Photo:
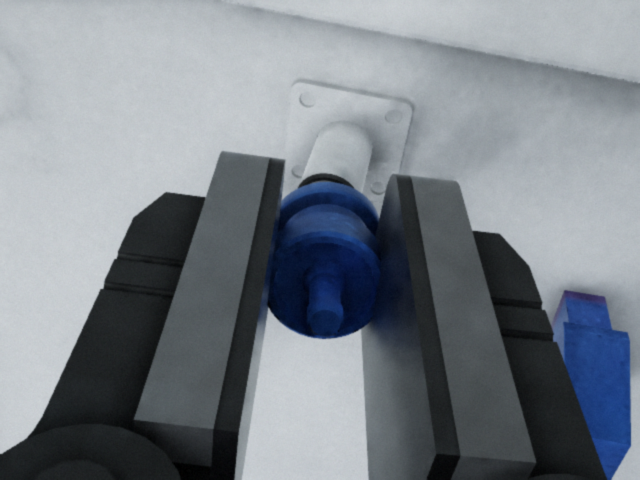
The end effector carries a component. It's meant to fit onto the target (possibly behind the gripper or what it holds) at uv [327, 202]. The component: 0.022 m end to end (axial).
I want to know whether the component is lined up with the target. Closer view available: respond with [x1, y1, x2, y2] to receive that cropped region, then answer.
[150, 110, 480, 440]
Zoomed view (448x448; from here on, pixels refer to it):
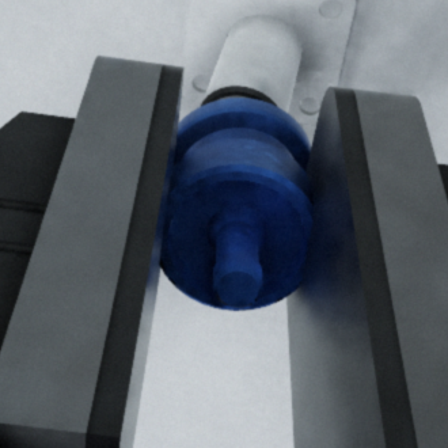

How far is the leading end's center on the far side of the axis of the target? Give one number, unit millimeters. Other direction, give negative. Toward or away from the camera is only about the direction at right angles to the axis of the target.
2

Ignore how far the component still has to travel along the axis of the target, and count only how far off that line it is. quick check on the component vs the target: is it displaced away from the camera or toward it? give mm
away from the camera, 2 mm

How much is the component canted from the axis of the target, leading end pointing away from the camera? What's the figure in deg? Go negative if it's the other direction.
15

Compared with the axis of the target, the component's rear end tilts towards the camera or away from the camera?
Towards
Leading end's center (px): (237, 165)
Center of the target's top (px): (240, 125)
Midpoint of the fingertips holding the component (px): (238, 221)
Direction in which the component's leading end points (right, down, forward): [0.00, -0.42, 0.91]
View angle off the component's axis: 24°
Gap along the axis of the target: 3 mm
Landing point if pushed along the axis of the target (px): (242, 146)
